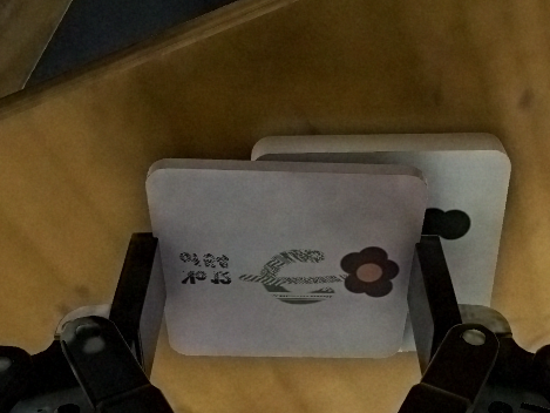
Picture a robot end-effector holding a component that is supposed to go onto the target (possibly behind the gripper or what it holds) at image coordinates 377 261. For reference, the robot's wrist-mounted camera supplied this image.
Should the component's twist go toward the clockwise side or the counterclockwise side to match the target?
counterclockwise
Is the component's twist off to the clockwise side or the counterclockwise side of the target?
clockwise
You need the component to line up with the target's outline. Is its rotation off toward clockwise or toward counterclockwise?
It's off toward clockwise.
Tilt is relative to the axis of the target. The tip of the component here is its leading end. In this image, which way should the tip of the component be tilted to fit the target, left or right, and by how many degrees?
Left, 1.5 degrees
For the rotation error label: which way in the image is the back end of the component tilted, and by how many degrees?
Left, 1.5°
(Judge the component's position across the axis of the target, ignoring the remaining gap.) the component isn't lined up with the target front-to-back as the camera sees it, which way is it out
forward, toward the camera
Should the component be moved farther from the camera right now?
Yes
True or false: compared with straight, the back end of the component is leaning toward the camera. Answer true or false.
false
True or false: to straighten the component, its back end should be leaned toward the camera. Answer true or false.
true
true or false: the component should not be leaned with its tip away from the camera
false
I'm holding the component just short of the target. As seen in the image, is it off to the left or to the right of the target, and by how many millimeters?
To the left, 25.5 mm
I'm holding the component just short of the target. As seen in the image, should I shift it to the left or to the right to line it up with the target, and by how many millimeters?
To the right, 25.5 mm
